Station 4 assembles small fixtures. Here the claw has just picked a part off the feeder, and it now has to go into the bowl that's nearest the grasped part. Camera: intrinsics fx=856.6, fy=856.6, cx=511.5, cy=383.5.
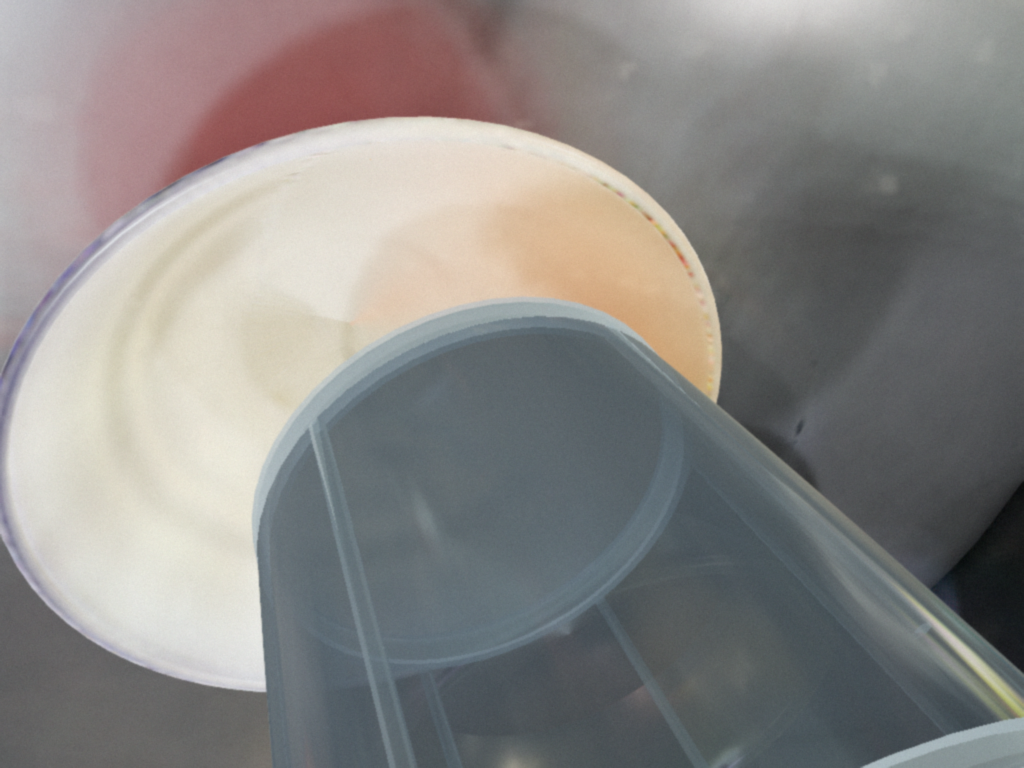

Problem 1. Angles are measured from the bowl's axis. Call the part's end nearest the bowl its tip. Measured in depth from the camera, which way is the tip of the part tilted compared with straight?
Away from the camera

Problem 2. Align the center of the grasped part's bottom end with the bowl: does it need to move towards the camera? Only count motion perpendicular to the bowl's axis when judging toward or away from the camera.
Yes

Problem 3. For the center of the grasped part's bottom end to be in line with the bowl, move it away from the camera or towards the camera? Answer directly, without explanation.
Towards

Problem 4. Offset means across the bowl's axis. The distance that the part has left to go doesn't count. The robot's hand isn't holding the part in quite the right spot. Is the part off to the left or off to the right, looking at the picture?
It's off to the right.

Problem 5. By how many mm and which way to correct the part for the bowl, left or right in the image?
19.0 mm left

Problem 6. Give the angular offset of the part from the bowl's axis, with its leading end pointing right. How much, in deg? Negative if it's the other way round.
-3.1

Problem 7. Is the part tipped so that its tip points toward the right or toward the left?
Its tip points toward the left.

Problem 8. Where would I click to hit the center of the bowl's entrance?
(401, 472)

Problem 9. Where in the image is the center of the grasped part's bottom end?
(479, 490)

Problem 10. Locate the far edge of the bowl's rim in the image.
(476, 650)

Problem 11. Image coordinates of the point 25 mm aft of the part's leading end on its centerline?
(510, 550)

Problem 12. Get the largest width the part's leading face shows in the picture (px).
449

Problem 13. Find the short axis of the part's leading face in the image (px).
313

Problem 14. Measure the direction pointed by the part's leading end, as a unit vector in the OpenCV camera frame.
[-0.36, -0.55, 0.75]

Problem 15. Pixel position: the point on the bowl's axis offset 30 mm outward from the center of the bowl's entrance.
(427, 549)

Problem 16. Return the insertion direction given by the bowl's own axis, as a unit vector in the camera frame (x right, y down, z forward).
[-0.32, -0.59, 0.74]

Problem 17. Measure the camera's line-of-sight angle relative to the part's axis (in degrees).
46.3

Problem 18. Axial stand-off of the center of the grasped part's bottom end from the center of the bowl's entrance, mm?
6.5 mm

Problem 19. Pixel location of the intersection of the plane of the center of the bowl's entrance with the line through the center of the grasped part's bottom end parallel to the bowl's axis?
(473, 475)

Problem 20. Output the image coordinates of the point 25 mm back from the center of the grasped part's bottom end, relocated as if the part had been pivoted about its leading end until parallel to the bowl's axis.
(506, 553)
